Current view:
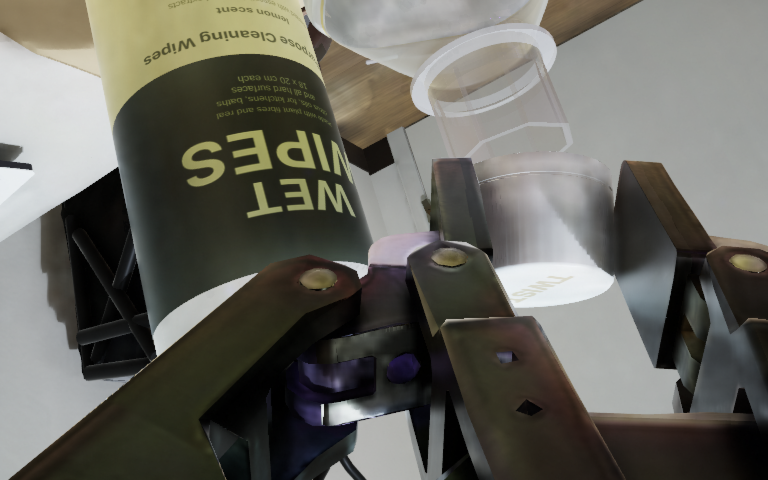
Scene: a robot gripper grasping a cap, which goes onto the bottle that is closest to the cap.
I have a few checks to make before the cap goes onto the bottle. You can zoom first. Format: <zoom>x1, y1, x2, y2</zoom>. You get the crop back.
<zoom>360, 40, 700, 380</zoom>
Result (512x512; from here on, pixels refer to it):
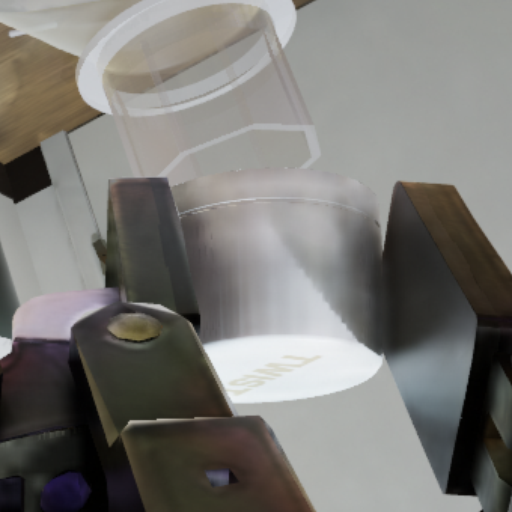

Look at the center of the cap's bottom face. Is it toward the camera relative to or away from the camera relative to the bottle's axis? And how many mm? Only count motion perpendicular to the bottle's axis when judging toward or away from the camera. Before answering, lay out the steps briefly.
Leading end at (254, 217), bottle at (232, 174)
Gap along the axis ≈ 9.2 mm
Pushed straight on, it lands at (232, 158)
Its miss has a component of 14.3 px toward the camera
Scale that way ≈ 3.0 px/mm
Offset = 14.3 / 3.0 = 4.8 mm
Answer: toward, 4.8 mm

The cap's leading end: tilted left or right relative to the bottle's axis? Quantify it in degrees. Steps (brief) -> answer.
Leading end at (254, 217)
20 mm back along its center line: (264, 362)
If it were straight, that would be at (306, 354)
The difference has a component of 41.9 px left
At about 7.93 px/mm, that's 41.9 / 7.93 = 5.3 mm
Its rear end leans asin(5.3 / 20) = 15° that way, so its leading end points right
Answer: right, 15°

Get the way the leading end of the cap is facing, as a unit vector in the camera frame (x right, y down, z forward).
[-0.01, -0.94, 0.33]
